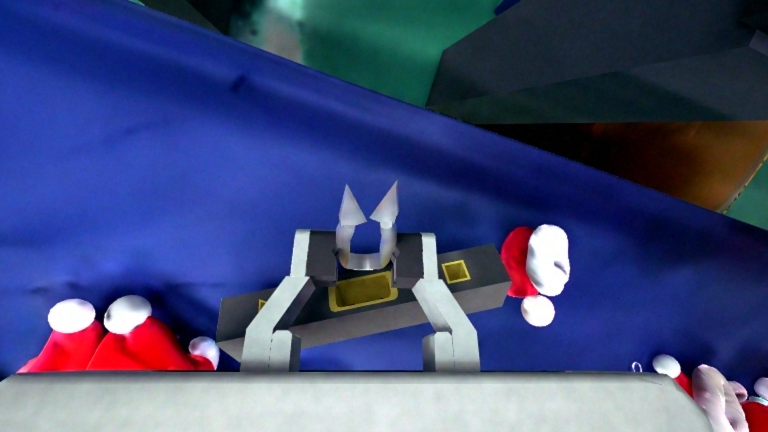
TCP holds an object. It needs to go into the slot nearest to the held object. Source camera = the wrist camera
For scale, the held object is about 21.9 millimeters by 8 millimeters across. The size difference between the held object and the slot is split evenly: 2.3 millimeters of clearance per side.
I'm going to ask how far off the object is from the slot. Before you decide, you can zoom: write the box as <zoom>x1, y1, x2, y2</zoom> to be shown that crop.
<zoom>240, 80, 520, 360</zoom>
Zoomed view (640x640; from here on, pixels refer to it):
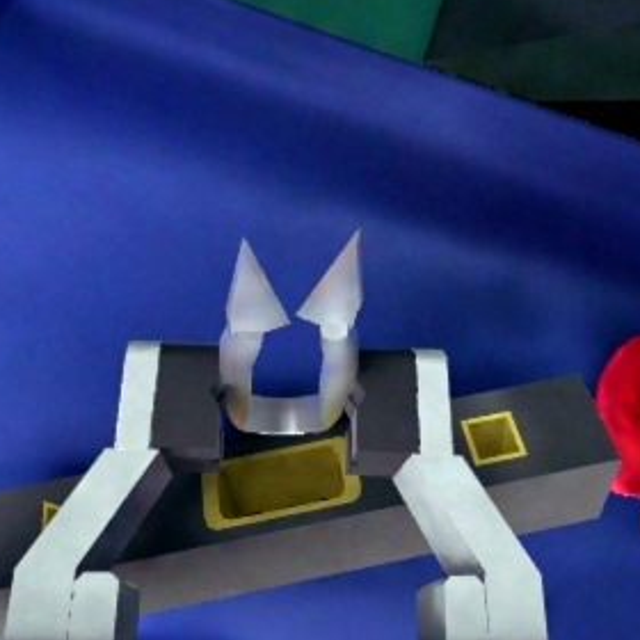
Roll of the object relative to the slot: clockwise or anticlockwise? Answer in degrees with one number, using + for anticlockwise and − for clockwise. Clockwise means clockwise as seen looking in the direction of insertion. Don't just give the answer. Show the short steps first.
Across its leading end, its midline runs from (259, 416) to (306, 416)
Matched to the slot, that would run from (259, 420) to (306, 412)
So it's rolled about 9° clockwise
Final answer: -9
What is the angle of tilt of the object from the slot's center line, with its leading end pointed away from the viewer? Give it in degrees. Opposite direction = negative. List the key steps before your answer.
Leading end at (283, 416)
50 mm back along its center line: (289, 359)
If it were straight, that would be at (242, 256)
The difference has a component of 94.0 px toward the viewer
At about 4.7 px/mm, that's 94.0 / 4.7 = 20.0 mm
Its tail end leans asin(20.0 / 50) = 24° that way, so its leading end points away from the viewer
Final answer: 24
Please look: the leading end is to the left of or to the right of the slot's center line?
right
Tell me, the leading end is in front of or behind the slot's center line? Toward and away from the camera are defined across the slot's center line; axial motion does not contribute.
behind
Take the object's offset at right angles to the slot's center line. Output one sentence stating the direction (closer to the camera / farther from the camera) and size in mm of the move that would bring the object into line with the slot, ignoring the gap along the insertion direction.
Move it 12.1 mm closer to the camera.
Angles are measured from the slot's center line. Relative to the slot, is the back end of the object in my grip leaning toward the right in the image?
Yes
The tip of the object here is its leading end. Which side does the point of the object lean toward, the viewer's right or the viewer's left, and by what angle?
The viewer's left, 3°
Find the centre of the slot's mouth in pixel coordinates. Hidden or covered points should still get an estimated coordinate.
(279, 481)
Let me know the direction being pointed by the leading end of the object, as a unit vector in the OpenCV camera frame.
[-0.08, 0.31, 0.95]
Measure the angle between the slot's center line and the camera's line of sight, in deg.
29
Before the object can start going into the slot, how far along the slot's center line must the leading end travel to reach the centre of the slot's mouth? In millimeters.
5.2 mm
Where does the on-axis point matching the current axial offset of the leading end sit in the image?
(276, 470)
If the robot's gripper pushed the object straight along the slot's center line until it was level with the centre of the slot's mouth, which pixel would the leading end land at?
(286, 429)
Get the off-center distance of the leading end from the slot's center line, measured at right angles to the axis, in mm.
12.8
